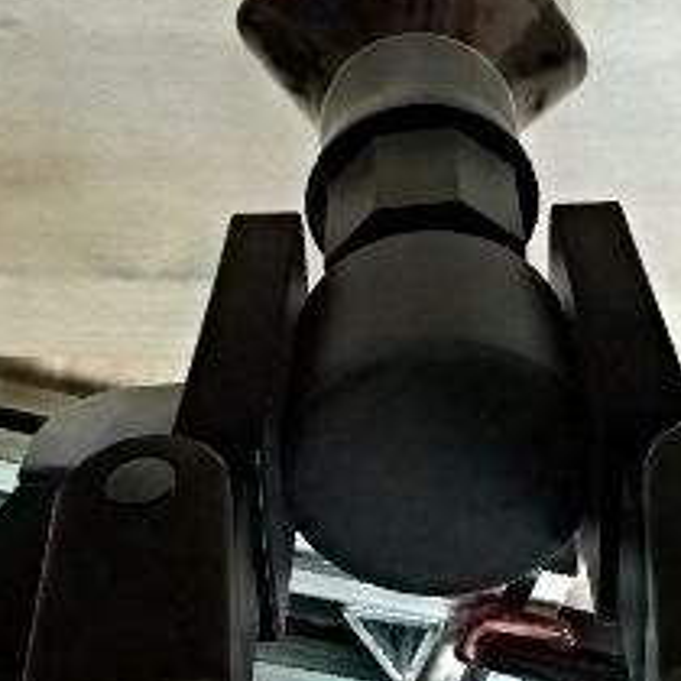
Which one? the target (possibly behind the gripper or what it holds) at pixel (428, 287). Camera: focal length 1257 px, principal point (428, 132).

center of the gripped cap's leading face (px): (432, 351)
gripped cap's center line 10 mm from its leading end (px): (435, 417)
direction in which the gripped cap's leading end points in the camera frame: [-0.02, -0.44, 0.90]
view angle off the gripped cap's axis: 36°
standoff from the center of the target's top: 10.1 mm
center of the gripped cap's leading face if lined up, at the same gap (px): (430, 352)
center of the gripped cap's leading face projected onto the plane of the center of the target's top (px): (429, 285)

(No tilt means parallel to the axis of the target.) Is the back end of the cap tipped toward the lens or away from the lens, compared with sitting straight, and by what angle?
Toward the lens, 5°

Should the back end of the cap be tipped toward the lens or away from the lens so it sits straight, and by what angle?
Away from the lens, 5°

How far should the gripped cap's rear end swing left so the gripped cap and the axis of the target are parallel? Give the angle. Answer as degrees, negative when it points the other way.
0

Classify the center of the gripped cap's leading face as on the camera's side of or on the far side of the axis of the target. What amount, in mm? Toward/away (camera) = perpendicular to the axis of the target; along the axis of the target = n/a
0.2 mm to the camera's side
